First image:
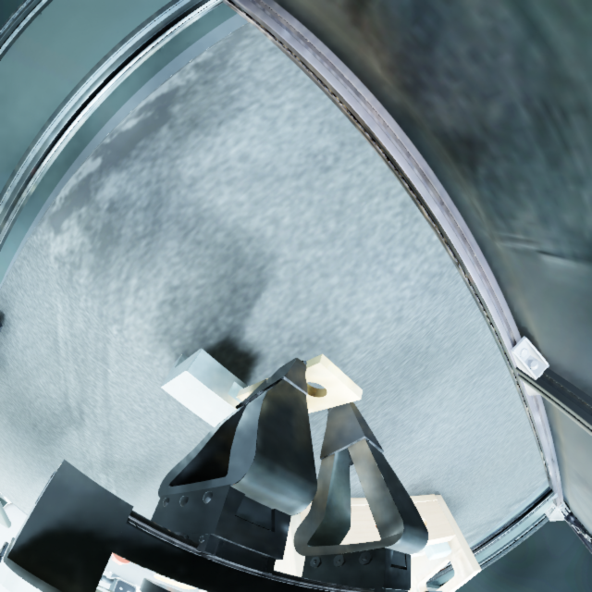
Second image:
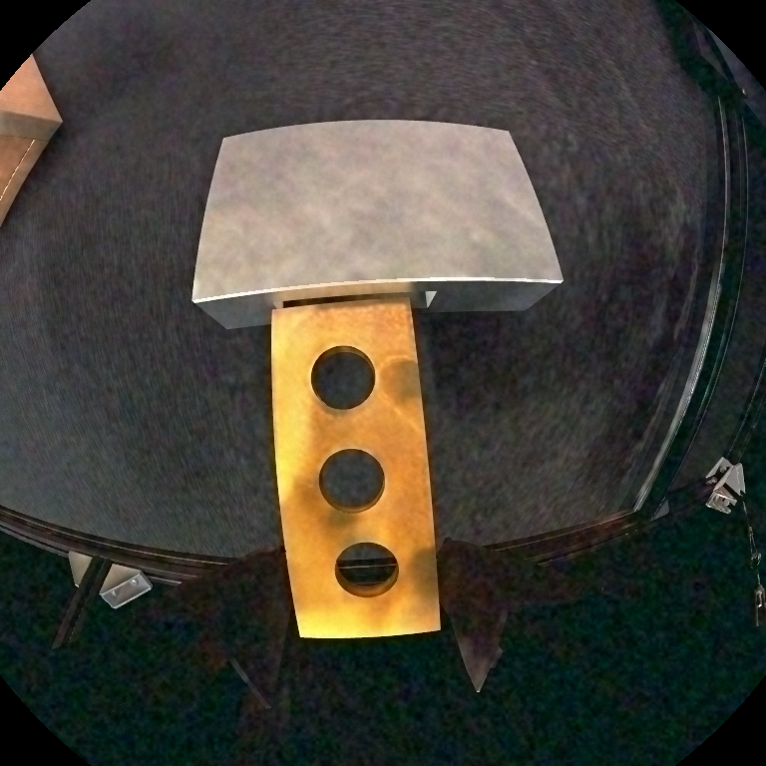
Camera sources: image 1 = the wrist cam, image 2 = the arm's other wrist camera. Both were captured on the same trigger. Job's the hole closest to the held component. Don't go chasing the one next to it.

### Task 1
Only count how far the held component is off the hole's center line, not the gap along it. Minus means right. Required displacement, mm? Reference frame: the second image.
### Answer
-3.0 mm
